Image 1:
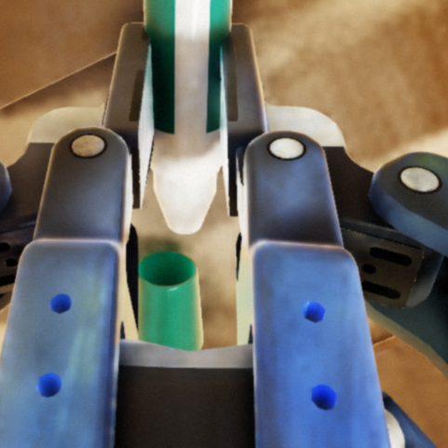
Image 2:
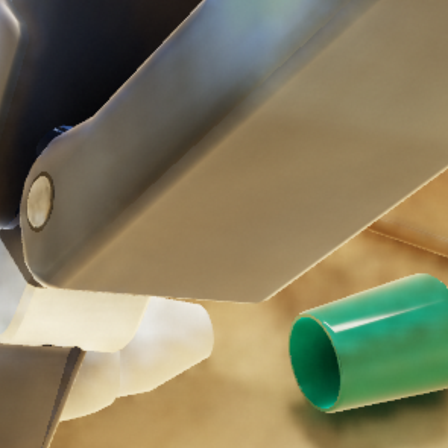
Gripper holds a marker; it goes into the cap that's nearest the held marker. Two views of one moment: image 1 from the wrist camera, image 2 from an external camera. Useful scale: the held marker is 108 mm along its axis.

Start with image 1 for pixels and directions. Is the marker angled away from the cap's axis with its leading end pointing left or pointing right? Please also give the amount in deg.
left, 1°

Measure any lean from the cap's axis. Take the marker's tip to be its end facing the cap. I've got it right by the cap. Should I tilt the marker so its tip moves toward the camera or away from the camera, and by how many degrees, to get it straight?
Tip toward the camera, 4°

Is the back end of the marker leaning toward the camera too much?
Yes

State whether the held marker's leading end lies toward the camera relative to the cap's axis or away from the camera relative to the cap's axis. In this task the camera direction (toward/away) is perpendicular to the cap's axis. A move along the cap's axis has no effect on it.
toward

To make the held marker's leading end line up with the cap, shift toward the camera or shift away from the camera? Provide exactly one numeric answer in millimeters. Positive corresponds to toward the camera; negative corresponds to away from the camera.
-7.9

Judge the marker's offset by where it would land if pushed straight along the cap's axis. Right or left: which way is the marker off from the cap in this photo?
It's off to the right.

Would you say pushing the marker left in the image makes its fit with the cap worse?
No
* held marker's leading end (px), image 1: x=184, y=224
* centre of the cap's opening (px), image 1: x=166, y=268
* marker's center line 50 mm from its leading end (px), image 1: x=186, y=21
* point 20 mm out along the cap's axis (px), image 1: x=164, y=200
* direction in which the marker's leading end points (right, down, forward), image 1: [0.02, 0.92, 0.39]
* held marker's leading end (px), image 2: x=201, y=331
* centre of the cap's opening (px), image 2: x=314, y=362
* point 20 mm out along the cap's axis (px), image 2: x=200, y=394
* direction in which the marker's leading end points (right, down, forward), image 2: [0.88, -0.13, 0.46]
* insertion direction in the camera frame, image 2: [0.88, -0.20, 0.44]
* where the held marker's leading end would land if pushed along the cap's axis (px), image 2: x=304, y=305
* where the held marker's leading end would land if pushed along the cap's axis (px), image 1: x=185, y=287

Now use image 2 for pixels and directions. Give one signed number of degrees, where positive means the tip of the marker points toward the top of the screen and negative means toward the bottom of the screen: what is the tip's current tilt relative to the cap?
-4

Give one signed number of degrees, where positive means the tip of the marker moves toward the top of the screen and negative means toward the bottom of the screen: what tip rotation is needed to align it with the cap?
4
